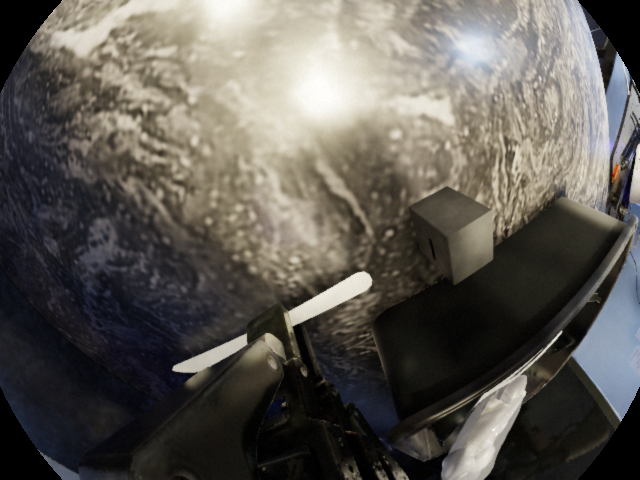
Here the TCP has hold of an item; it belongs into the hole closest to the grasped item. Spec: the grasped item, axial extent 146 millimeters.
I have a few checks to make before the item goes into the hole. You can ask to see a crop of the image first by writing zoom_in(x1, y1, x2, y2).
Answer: zoom_in(290, 150, 510, 370)
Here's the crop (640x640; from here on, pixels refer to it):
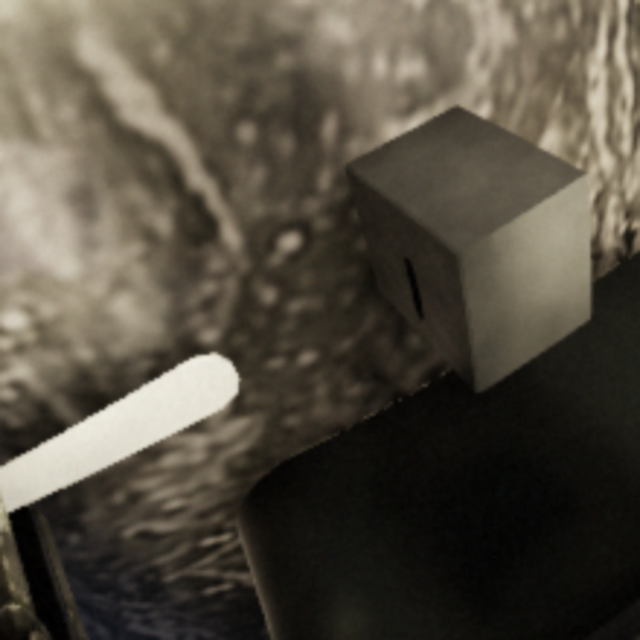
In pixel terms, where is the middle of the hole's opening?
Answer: [415, 290]
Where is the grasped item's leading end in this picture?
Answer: [234, 367]
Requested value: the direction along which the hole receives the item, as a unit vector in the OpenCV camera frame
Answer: [0.89, -0.46, -0.07]
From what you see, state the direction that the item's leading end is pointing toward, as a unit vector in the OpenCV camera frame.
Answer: [0.84, -0.52, -0.14]
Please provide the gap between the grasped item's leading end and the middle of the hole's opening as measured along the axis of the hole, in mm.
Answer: 33.0 mm
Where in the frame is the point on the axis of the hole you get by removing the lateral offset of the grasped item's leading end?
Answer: [243, 385]
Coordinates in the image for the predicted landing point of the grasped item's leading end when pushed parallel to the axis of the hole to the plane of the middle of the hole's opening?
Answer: [406, 274]
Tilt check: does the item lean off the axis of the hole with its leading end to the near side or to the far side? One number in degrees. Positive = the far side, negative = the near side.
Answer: -4.6
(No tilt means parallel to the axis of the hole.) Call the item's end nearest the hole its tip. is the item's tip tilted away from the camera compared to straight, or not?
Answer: no
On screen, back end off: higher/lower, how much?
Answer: Lower, 3.3°
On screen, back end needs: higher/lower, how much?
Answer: Higher, 3.3°
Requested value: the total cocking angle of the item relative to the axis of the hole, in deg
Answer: 5.7°
